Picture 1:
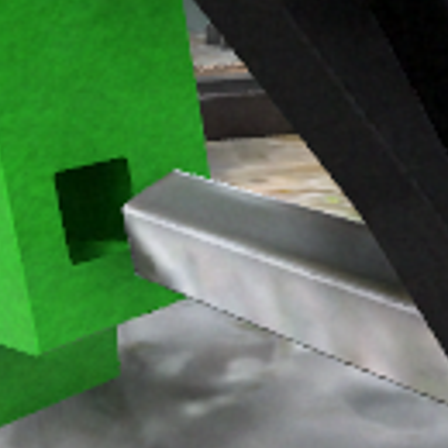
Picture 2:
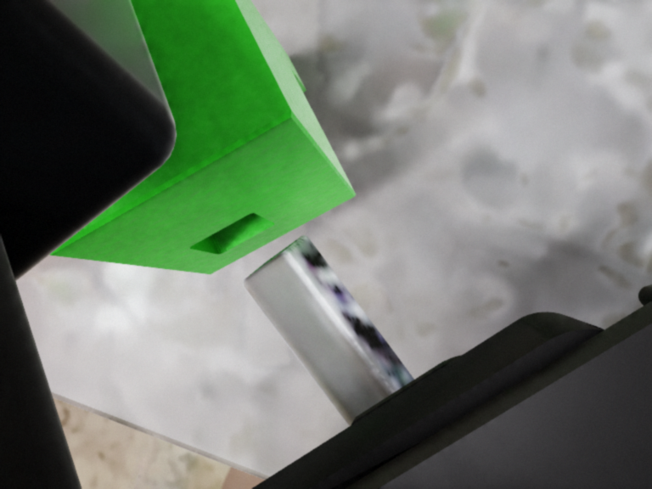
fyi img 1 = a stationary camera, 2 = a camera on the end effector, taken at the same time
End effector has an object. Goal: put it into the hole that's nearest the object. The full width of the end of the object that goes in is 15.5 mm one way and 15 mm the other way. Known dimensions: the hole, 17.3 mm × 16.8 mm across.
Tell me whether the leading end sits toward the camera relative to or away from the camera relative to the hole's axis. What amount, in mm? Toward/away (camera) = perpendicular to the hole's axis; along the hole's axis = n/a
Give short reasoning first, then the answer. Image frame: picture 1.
Picture 1: leading end at [152, 221], hole at [99, 210]
Picture 2: leading end at [273, 256], hole at [234, 235]
Let g be the gap along the axis, d the offset away from picture 1's camera, and s the offset downward in picture 1
s ≈ 1.8 mm
In picture 1 it looks 9.7 mm out along the axis: 0.56 g + 0.83 d - 0.01 s = 9.7
In picture 2 it looks 8.4 mm out along the axis: 0.96 g - 0.01 d + 0.28 s = 8.4
Solving: g = 8.3 mm, d = 6.1 mm
Final answer: away, 6.1 mm
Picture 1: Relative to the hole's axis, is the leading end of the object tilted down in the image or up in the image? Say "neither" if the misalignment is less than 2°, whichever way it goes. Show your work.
Leading end at [152, 221]
30 mm back along its center line: [294, 272]
If it were straight, that would be at [275, 226]
The difference has a component of 46.1 px down in the image
At about 6.52 px/mm, that's 46.1 / 6.52 = 7.1 mm
Its tail end leans asin(7.1 / 30) = 14° that way, so its leading end points up in the image
Final answer: up
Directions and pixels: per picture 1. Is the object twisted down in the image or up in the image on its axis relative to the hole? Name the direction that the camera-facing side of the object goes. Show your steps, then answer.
Across its leading end, its midline runs from [146, 185] to [158, 255]
Matched to the hole, that would run from [153, 181] to [151, 260]
So it's rolled about 15° down in the image
Final answer: down
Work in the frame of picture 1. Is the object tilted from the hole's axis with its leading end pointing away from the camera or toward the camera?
toward
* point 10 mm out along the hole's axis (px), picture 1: [131, 210]
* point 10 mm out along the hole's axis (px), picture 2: [252, 272]
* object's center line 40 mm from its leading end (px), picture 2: [373, 387]
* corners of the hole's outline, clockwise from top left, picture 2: [187, 248], [252, 212], [276, 223], [219, 254]
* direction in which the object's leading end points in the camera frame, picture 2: [-0.60, -0.80, -0.07]
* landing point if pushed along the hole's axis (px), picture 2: [259, 226]
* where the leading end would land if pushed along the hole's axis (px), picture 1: [125, 220]
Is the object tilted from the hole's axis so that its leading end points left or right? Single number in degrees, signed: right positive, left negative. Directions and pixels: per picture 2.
-12
